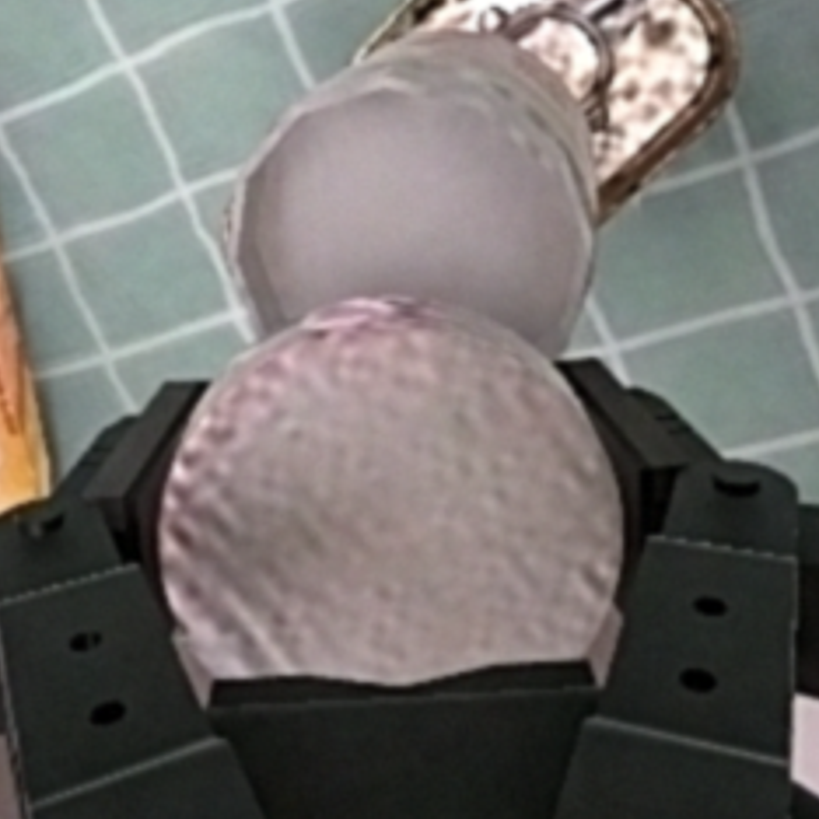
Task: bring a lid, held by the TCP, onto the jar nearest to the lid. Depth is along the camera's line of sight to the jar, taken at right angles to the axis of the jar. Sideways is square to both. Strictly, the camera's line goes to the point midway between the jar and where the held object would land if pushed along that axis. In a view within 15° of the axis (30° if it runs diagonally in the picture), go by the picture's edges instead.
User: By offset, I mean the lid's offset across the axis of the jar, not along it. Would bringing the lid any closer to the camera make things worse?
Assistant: No

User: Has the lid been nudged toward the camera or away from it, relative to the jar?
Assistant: Away from it

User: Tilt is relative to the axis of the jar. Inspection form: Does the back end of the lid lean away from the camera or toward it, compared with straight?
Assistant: The back end leans 11° toward the camera.

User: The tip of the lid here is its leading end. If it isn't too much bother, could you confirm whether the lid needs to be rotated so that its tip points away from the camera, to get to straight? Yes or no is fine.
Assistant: No

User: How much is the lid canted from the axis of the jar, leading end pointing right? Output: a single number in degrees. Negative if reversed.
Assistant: -11

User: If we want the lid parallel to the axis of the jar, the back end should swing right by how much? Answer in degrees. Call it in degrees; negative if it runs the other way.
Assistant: -11
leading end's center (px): [388, 502]
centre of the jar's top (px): [399, 259]
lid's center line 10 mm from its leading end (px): [391, 545]
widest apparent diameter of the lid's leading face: 431 px
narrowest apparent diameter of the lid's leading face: 396 px
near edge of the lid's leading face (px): [469, 309]
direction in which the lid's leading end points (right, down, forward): [-0.01, -0.18, 0.98]
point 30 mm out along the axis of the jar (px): [339, 363]
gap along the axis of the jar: 13 mm
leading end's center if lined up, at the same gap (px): [376, 299]
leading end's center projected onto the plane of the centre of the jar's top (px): [409, 447]
